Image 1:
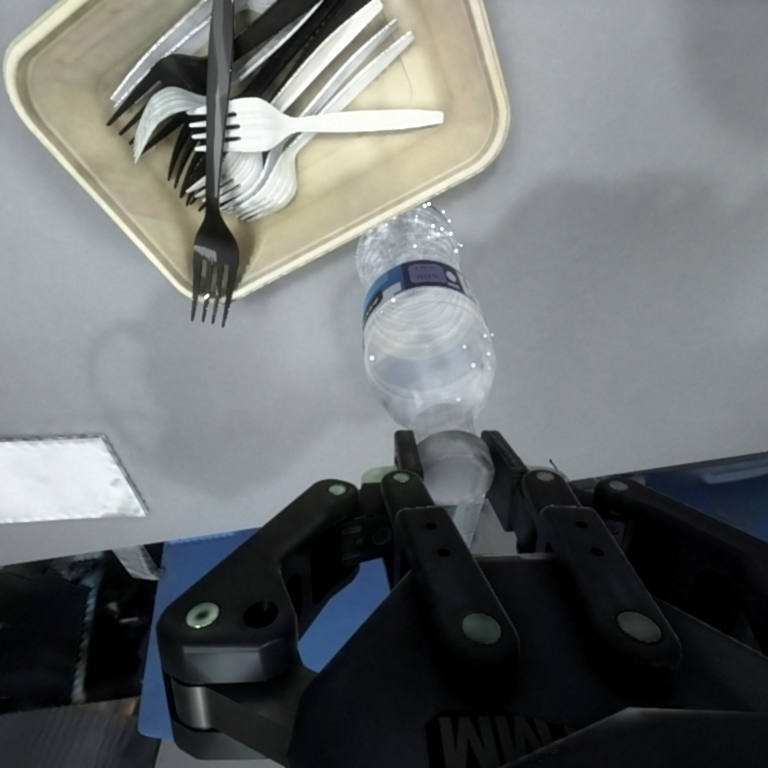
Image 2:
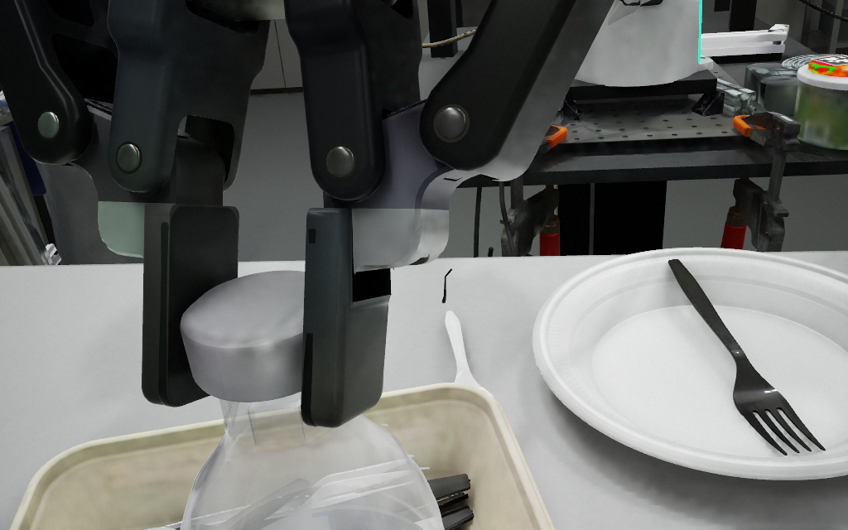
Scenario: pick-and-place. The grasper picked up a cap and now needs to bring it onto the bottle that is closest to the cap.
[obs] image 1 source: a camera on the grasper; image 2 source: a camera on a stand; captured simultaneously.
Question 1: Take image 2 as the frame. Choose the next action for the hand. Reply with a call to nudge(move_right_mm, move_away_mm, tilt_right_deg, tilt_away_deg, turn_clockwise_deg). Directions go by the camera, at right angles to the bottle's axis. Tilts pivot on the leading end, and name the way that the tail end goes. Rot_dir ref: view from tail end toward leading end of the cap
nudge(0.8, 1.8, 0, -1, 0)
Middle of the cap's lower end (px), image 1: (449, 456)
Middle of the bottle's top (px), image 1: (446, 442)
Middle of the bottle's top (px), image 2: (279, 374)
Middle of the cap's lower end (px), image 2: (271, 358)
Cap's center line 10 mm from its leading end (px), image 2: (262, 313)
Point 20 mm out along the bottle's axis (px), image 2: (261, 285)
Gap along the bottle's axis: 5.1 mm
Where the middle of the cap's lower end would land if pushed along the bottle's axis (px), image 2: (276, 380)
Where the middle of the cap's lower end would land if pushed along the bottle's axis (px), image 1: (446, 446)
